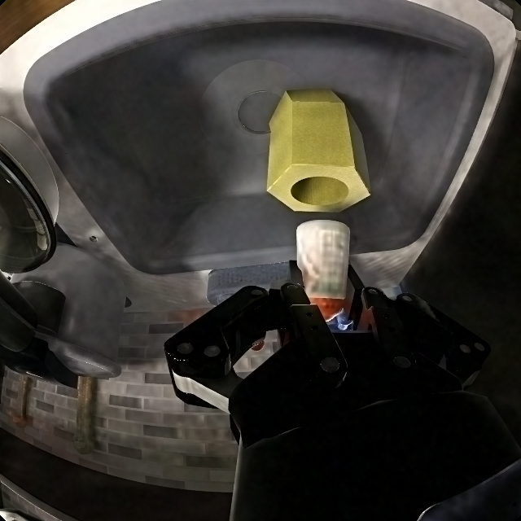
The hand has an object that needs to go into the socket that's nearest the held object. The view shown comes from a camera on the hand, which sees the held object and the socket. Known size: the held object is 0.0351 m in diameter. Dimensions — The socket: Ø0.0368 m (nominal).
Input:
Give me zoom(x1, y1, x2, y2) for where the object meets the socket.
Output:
zoom(190, 100, 410, 320)
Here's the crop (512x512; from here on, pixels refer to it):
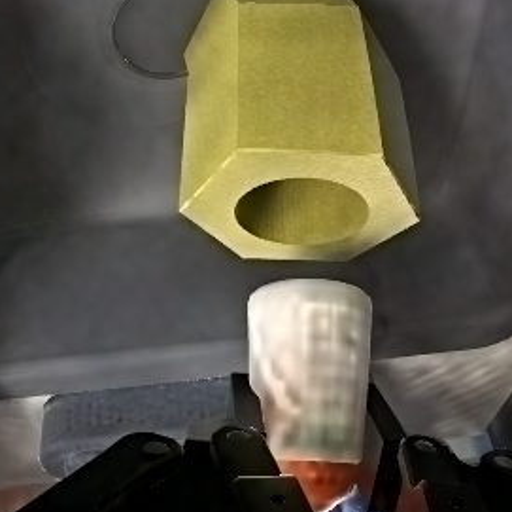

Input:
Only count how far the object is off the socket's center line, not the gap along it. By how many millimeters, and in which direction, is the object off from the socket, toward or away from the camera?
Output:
15.1 mm away from the camera

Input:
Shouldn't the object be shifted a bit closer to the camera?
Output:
Yes

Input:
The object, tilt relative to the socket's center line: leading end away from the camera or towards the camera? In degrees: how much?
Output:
4° towards

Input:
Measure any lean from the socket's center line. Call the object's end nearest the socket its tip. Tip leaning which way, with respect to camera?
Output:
Toward the camera.

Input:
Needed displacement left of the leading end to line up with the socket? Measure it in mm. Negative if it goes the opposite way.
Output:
1.8

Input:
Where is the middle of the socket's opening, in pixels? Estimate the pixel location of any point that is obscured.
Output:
(302, 214)

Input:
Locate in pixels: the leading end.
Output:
(310, 296)

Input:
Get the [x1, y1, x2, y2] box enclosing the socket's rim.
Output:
[234, 177, 369, 245]

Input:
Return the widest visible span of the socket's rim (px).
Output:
135

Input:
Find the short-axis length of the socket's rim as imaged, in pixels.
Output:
67

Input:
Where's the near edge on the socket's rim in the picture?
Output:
(300, 177)

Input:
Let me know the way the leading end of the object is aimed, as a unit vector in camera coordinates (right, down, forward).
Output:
[0.07, -0.98, 0.17]

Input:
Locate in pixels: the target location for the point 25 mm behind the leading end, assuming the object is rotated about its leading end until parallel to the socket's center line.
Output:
(310, 383)

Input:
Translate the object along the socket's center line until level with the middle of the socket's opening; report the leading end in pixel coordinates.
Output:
(308, 240)
